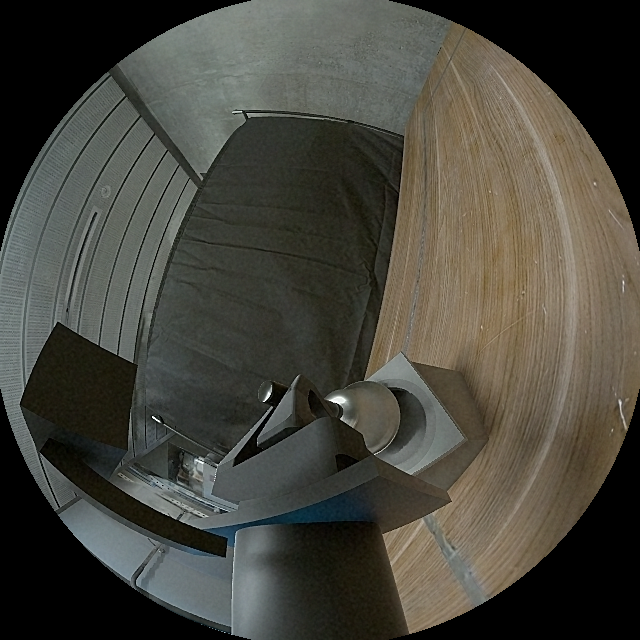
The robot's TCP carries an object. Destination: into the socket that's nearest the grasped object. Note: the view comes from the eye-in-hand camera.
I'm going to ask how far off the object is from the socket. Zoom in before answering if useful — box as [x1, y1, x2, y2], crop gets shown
[190, 270, 490, 570]
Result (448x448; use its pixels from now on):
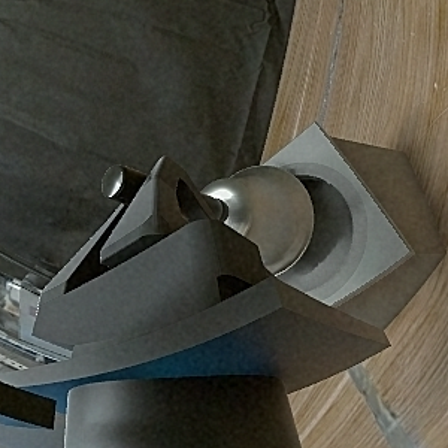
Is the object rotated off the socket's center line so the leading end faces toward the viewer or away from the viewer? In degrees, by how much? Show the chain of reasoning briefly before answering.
If it were straight, the object would be seen about 31° from end-on
It's seen about 26° from end-on
Its back end leans 31 - 26 = 5° toward the viewer, so its leading end points away from the viewer
=> Away, 5°
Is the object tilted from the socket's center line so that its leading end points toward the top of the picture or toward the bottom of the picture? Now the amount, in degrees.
Up, 2°
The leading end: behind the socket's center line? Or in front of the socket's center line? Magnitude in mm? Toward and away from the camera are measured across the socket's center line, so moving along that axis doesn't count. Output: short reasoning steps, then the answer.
Leading end at x=257, y=222, socket at x=292, y=233
Gap along the axis ≈ 6.4 mm
Pushed straight in, it lands at x=261, y=223
Its miss has a component of 32.6 px away from the viewer
Scale that way ≈ 1.34 px/mm
Offset = 32.6 / 1.34 = 24.3 mm
=> Behind, 24.3 mm
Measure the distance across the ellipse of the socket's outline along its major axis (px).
123 px
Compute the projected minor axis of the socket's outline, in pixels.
109 px
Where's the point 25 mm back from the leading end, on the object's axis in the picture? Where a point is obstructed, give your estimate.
x=239, y=218
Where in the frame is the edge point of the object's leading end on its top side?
x=274, y=166
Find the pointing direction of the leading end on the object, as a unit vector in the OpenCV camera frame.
[0.57, 0.45, 0.69]
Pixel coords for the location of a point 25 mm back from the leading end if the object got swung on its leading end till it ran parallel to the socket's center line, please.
x=237, y=215
